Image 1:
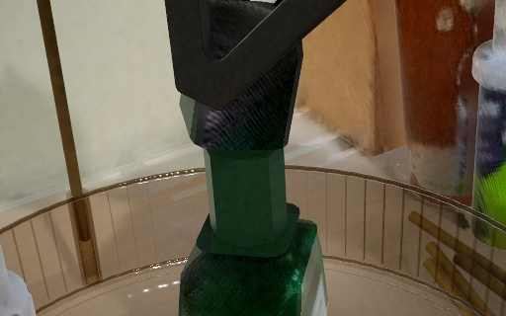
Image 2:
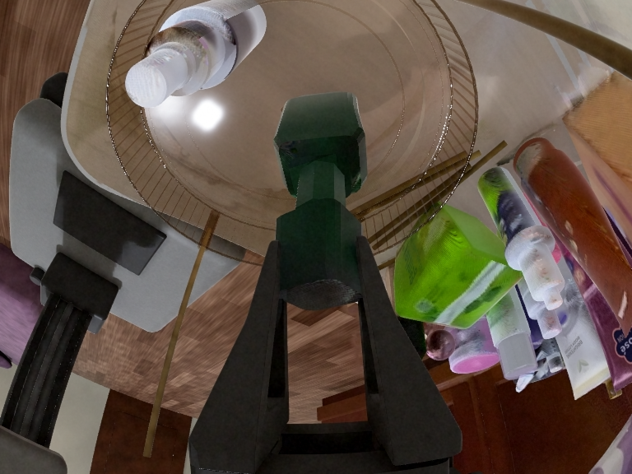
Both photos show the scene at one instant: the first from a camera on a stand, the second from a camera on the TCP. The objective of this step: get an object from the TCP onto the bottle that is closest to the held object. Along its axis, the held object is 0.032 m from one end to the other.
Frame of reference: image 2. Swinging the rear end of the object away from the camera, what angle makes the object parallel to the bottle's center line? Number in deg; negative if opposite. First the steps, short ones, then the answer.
If it were straight, the object would be seen about 44° from end-on
It's seen about 56° from end-on
Its rear end leans 56 - 44 = 12° farther from the camera, so its leading end points closer to the camera
Final answer: -12
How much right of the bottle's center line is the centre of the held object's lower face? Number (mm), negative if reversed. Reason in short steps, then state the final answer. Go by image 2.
Leading end at x=319, y=224, bottle at x=319, y=219
Gap along the axis ≈ 6.5 mm
Pushed straight on, it lands at x=320, y=214
Its miss has a component of 0.5 px right
Scale that way ≈ 2.29 px/mm
Offset = 0.5 / 2.29 = 0.2 mm
Final answer: +0.2
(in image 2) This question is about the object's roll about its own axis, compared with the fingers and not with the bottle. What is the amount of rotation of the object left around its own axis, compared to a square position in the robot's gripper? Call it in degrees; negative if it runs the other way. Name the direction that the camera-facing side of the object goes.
+31
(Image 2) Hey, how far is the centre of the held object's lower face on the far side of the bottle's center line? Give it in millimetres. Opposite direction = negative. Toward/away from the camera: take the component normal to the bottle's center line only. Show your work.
Image 2: leading end at x=319, y=224, bottle at x=319, y=219
Image 1: leading end at x=232, y=121, bottle at x=242, y=142
Let g be the gap along the axis, d the offset away from image 2's camera, and s the offset to the right in image 2
s ≈ 0.2 mm
In image 2 it looks 2.4 mm out along the axis: 0.68 g + 0.73 d = 2.4
In image 1 it looks 6.4 mm out along the axis: 0.87 g - 0.2 d + 0.44 s = 6.4
Solving: g = 6.6 mm, d = -2.9 mm
Final answer: -2.9
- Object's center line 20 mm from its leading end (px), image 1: x=242, y=61
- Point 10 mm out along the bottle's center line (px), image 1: x=240, y=112
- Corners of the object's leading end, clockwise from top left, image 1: x=175, y=94, x=267, y=95, x=292, y=150, x=193, y=149
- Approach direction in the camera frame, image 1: [0.06, 0.86, 0.50]
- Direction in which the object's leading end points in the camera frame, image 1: [-0.15, 0.83, 0.54]
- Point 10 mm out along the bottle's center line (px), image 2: x=318, y=235
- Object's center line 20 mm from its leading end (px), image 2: x=319, y=267
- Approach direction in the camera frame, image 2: [0.03, -0.72, 0.69]
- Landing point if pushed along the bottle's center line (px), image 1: x=234, y=140
